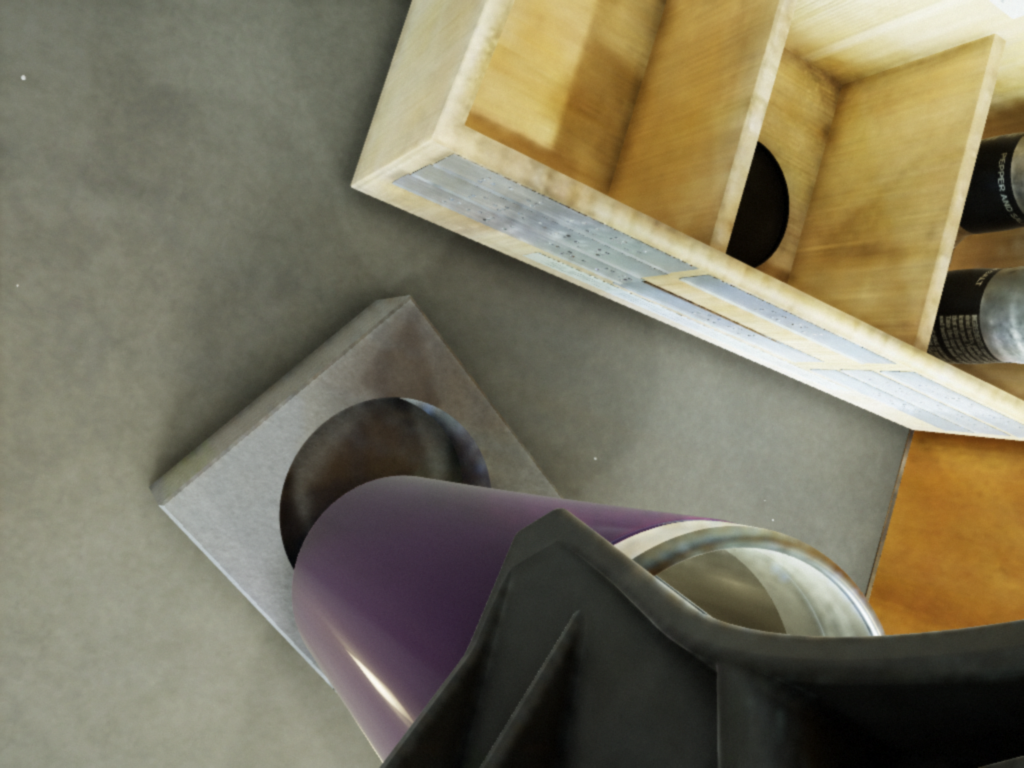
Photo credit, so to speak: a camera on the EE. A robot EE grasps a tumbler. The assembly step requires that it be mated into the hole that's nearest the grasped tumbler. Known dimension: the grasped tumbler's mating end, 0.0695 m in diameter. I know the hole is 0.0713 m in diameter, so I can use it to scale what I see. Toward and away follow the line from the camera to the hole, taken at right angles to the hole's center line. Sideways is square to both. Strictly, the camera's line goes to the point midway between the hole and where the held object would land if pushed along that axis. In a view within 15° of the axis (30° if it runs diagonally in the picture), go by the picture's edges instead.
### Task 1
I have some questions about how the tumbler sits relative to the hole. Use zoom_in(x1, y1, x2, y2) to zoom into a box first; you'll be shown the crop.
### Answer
zoom_in(190, 228, 730, 768)
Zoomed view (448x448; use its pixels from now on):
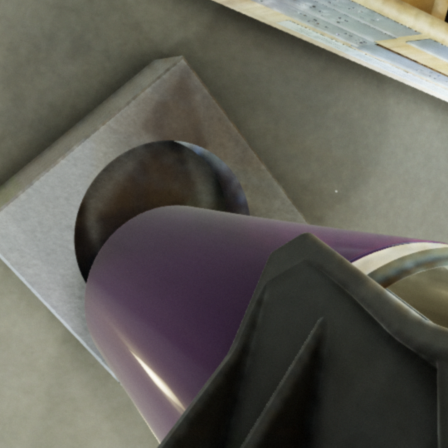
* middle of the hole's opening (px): (166, 232)
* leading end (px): (171, 292)
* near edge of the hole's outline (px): (91, 183)
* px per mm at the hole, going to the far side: 2.4
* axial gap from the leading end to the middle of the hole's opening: 6 mm
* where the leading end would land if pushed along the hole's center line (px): (166, 288)

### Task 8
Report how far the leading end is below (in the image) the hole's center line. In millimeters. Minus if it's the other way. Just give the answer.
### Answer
19

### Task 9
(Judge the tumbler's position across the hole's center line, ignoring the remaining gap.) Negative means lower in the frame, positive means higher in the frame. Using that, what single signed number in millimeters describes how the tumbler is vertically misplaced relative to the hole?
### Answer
-19 mm

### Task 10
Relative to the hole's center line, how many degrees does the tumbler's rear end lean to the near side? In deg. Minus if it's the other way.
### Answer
0

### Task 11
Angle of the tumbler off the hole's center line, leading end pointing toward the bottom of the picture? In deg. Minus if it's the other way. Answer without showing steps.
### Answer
2

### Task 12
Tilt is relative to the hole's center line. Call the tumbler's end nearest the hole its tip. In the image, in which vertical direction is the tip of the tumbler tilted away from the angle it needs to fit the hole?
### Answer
Down

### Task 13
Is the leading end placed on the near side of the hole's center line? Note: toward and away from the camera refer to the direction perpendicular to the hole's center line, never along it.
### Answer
no
